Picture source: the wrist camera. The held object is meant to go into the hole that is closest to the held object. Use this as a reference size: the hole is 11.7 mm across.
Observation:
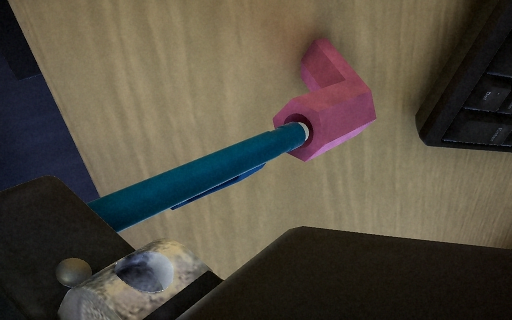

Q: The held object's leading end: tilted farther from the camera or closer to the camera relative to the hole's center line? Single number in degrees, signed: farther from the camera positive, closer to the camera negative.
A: 0

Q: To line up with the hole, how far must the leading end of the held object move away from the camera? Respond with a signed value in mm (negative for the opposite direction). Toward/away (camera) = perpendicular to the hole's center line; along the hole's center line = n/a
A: 2.6

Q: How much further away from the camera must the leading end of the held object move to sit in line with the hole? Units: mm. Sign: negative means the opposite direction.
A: 2.6
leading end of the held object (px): [301, 131]
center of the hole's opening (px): [297, 131]
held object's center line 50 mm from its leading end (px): [193, 178]
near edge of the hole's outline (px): [311, 125]
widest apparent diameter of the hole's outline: 36 px
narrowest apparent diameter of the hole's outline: 29 px
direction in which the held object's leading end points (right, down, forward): [0.59, -0.27, 0.76]
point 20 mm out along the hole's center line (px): [261, 146]
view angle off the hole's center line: 35°
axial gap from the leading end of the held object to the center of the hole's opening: 2.1 mm
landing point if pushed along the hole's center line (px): [304, 130]
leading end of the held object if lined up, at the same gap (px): [294, 132]
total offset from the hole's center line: 2.7 mm
